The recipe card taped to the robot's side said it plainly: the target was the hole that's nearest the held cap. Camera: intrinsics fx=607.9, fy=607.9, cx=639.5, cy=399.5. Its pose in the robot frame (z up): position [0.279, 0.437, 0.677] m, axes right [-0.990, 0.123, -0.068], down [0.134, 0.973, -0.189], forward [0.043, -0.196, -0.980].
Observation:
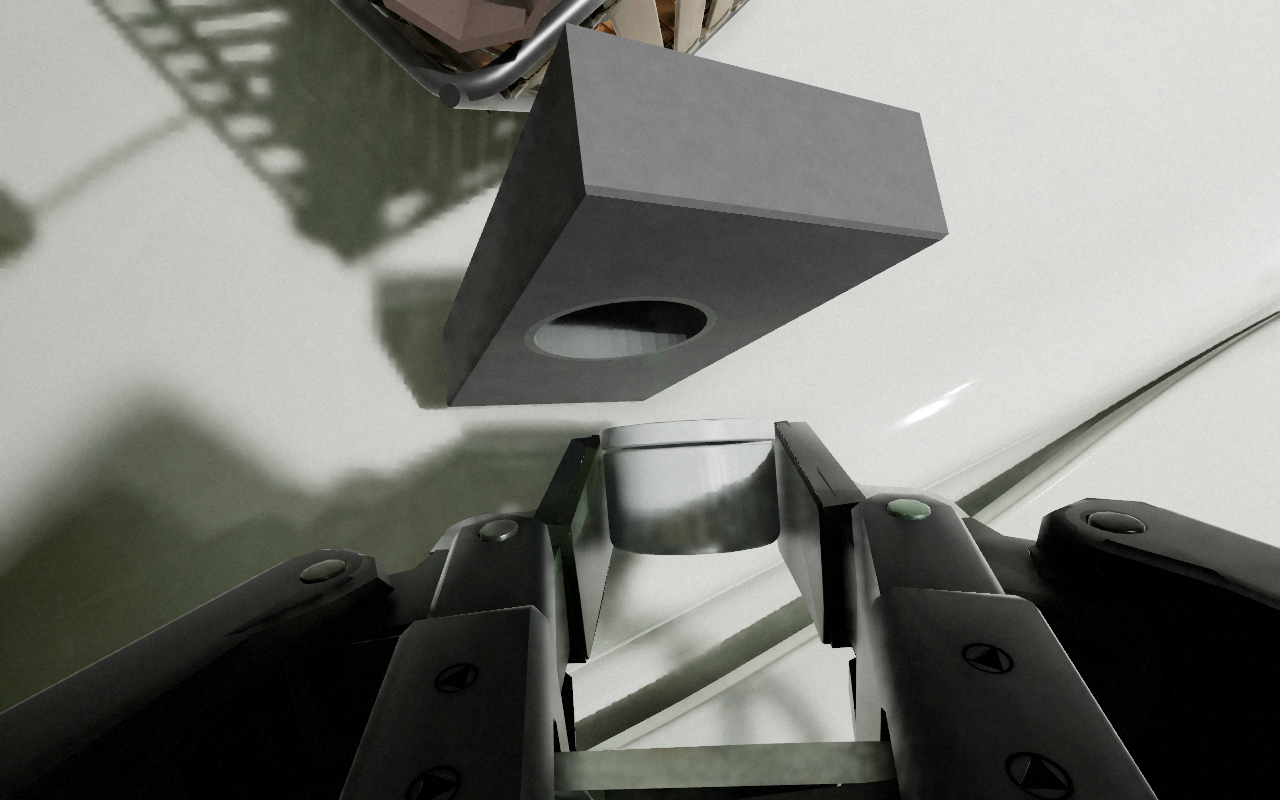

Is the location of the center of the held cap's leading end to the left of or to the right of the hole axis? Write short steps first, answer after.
Leading end at (685, 426), hole at (621, 333)
Gap along the axis ≈ 18.8 mm
Pushed straight in, it lands at (671, 325)
Its miss has a component of 50.9 px to the right
Scale that way ≈ 5.42 px/mm
Offset = 50.9 / 5.42 = 9.4 mm
Answer: right
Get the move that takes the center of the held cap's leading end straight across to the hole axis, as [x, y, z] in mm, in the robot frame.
[9.4, 0.0, -0.2]
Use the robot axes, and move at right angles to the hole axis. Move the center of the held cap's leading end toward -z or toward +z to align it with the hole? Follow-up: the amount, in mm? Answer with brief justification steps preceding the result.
Move to the right ≈ -9.4 mm, along [-1.00, 0.00, -0.02]
Move away from the viewer ≈ 0.4 mm, along [0.02, 0.00, -1.00]
z: -9.4 × -0.02 + 0.4 × -1.0 = -0.2 mm
Answer: -z, 0.2 mm
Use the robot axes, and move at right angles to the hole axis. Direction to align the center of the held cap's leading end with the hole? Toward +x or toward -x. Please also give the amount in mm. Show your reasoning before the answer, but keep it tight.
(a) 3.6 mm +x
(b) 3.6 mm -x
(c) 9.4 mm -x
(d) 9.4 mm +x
Move to the right ≈ -9.4 mm, along [-1.00, 0.00, -0.02]
Move away from the viewer ≈ 0.4 mm, along [0.02, 0.00, -1.00]
x: -9.4 × -1.0 + 0.4 × 0.02 = 9.4 mm
Answer: d
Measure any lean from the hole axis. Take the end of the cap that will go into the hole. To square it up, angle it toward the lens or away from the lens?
Away from the lens
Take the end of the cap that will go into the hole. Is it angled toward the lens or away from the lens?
Toward the lens
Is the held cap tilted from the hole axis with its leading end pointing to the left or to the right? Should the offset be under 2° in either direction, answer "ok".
right
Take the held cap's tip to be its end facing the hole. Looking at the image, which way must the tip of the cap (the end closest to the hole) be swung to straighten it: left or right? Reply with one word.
left
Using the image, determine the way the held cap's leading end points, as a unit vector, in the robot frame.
[-0.07, -0.99, 0.09]
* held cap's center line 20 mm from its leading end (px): (692, 540)
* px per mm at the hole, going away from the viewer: 1.7
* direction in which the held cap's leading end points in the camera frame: [-0.06, -0.99, 0.11]
